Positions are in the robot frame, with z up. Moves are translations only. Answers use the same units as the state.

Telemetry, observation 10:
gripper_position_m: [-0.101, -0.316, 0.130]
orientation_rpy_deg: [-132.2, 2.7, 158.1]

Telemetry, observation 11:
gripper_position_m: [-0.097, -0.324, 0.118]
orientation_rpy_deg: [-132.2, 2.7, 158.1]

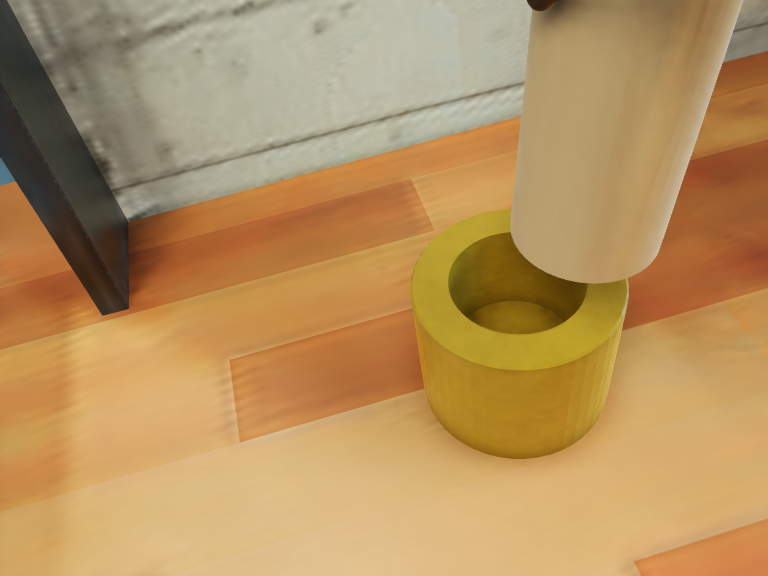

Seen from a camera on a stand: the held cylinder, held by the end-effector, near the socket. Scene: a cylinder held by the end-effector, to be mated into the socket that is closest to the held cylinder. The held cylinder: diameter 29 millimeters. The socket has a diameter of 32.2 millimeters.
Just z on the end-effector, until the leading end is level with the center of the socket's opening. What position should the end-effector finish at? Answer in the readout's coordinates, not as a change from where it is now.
[-0.097, -0.324, 0.095]
